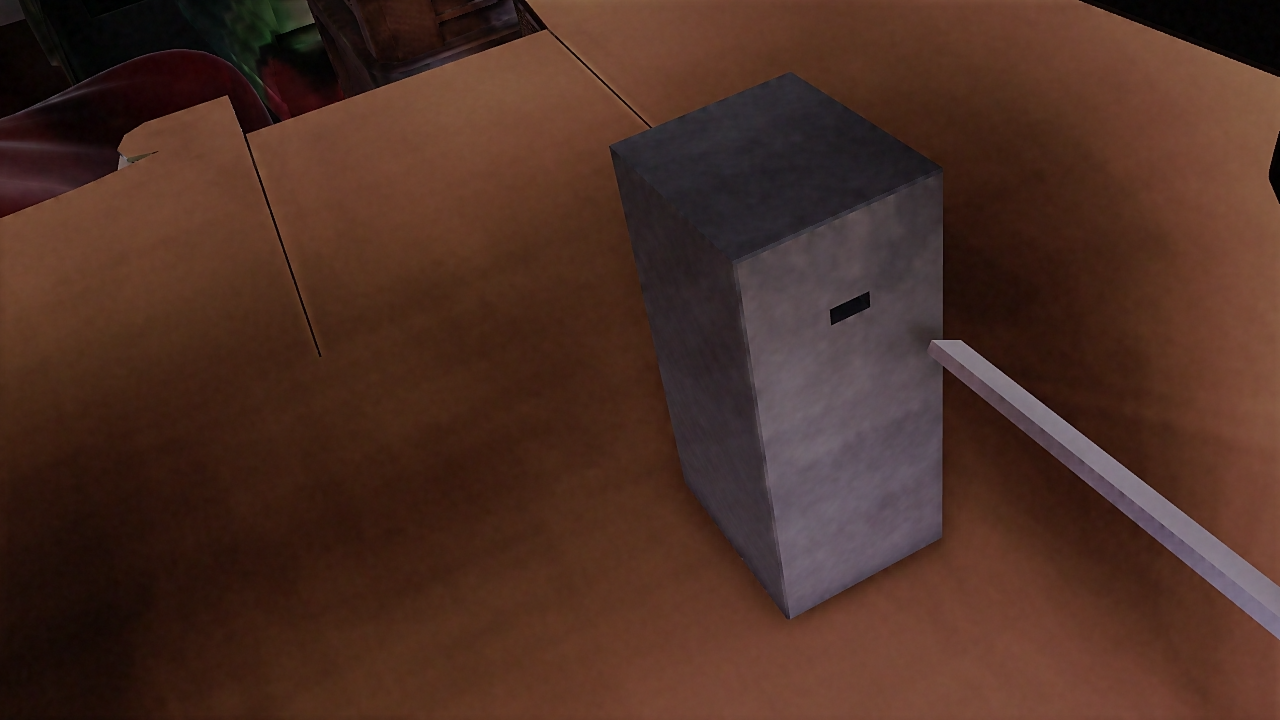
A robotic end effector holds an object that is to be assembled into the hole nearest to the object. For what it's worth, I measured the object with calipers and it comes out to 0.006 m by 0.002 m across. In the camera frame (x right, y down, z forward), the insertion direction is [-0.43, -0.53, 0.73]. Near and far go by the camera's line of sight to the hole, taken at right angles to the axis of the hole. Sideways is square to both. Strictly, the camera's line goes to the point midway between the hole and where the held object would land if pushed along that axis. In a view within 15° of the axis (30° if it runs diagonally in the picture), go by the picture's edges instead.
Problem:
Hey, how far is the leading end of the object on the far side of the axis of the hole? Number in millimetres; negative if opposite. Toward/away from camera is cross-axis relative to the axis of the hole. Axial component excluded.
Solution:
2.8
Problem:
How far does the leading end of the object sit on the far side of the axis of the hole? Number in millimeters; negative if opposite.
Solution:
2.8
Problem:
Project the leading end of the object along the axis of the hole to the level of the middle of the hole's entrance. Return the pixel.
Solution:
(879, 293)
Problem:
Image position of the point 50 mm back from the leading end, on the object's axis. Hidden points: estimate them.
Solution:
(1239, 581)
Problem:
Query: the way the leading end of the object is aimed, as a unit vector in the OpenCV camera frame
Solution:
[-0.46, -0.53, 0.71]
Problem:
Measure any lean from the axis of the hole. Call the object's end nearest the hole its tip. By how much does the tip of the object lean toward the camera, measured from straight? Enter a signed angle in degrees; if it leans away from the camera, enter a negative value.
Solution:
2°
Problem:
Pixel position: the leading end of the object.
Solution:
(943, 345)
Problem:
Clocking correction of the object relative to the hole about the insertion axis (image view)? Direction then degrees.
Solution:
CCW 29 deg
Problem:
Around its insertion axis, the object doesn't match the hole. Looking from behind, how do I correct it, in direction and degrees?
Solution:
Counter-clockwise by 29°
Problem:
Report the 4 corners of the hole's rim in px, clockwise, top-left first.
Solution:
(829, 309), (869, 291), (870, 307), (831, 325)
